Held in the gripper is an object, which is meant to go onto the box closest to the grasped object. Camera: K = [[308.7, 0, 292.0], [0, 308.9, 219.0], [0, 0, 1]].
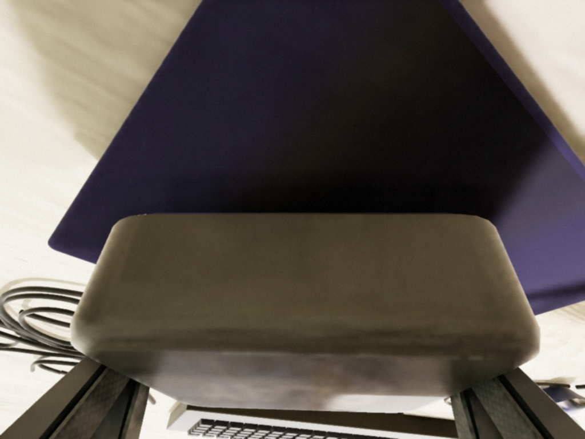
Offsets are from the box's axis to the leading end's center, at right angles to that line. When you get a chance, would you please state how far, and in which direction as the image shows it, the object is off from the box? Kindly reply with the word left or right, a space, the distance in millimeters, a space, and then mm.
left 17.4 mm
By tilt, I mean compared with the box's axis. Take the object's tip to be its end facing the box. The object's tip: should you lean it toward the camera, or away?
away
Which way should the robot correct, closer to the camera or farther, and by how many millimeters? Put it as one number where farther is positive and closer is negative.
+3.1 mm
